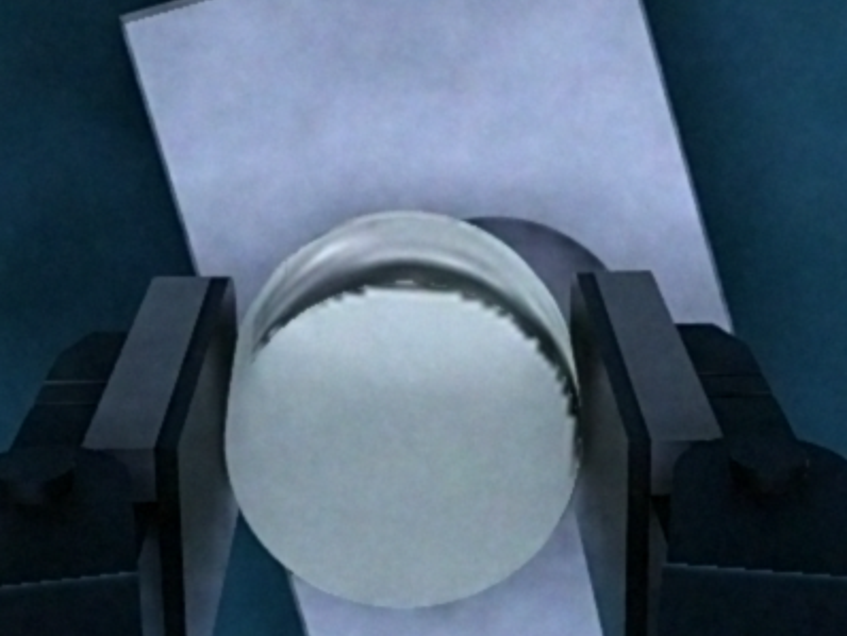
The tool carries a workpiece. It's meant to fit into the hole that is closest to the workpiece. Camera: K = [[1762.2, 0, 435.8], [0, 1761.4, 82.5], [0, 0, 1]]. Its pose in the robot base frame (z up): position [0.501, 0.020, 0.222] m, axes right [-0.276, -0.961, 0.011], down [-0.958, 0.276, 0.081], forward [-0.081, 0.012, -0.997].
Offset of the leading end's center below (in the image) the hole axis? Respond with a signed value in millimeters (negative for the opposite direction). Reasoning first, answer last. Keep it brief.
Leading end at (403, 362), hole at (492, 365)
Gap along the axis ≈ 29.9 mm
Pushed straight in, it lands at (405, 297)
Its miss has a component of 67.6 px up in the image
Scale that way ≈ 8.93 px/mm
Offset = 67.6 / 8.93 = 7.6 mm
=> -7.6
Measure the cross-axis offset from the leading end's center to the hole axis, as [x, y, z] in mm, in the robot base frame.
[-9.9, -7.2, 0.0]
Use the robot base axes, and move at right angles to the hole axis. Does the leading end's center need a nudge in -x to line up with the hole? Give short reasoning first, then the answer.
Move right ≈ 9.6 mm, along [-0.28, -0.96, 0.00]
Move down in the image ≈ 7.6 mm, along [-0.96, 0.28, 0.00]
x: 9.6 × -0.28 + 7.6 × -0.96 = -10.0 mm
=> yes
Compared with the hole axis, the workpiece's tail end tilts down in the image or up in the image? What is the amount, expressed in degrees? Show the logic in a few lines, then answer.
Leading end at (403, 362)
10 mm back along its center line: (404, 406)
If it were straight, that would be at (402, 390)
The difference has a component of 16.7 px down in the image
At about 11.2 px/mm, that's 16.7 / 11.2 = 1.5 mm
Its tail end leans asin(1.5 / 10) = 9° that way, so its leading end points up in the image
=> 9° down
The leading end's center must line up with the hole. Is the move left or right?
right
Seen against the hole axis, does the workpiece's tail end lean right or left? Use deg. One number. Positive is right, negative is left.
1
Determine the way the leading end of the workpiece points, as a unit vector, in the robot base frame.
[0.15, -0.03, -0.99]
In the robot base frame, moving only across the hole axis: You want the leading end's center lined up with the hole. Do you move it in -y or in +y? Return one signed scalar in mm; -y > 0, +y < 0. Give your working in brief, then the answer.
Move right ≈ 9.6 mm, along [-0.28, -0.96, 0.00]
Move down in the image ≈ 7.6 mm, along [-0.96, 0.28, 0.00]
y: 9.6 × -0.96 + 7.6 × 0.28 = -7.1 mm
=> 7.1
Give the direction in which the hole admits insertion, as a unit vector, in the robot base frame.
[0.00, 0.00, -1.00]
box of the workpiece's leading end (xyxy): [242, 209, 563, 510]
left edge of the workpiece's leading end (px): (242, 364)
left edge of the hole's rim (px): (342, 365)
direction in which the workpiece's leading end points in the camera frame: [-0.02, -0.23, 0.97]
